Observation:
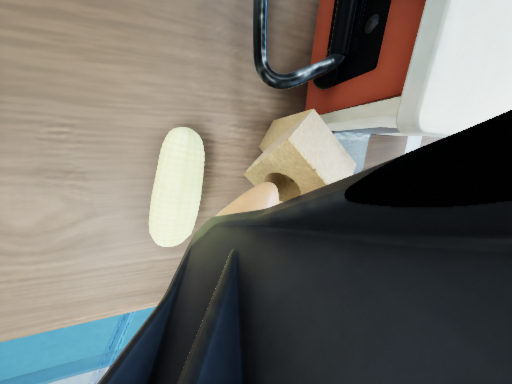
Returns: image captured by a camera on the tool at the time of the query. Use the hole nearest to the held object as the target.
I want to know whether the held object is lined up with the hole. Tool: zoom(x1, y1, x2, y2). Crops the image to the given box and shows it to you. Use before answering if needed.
zoom(210, 110, 330, 230)
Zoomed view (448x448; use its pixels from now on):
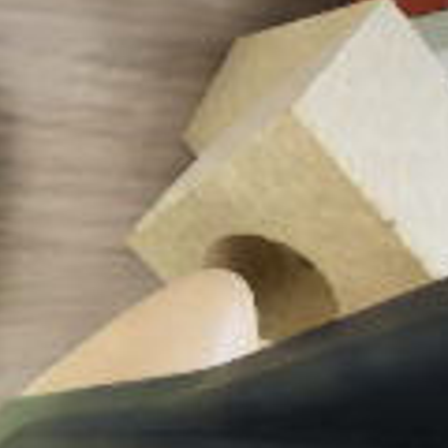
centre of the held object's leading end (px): [232, 277]
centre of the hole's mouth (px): [267, 293]
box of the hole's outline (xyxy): [203, 233, 339, 346]
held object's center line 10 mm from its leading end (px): [198, 334]
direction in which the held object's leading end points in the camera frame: [0.49, -0.77, 0.41]
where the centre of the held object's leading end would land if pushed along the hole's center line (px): [267, 230]

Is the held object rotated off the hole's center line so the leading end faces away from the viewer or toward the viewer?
toward

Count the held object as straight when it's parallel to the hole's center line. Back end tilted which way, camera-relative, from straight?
Away from the camera.

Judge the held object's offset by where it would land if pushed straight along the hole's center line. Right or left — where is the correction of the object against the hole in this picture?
Right

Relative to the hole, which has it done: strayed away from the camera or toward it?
toward

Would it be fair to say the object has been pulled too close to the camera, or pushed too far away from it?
pulled
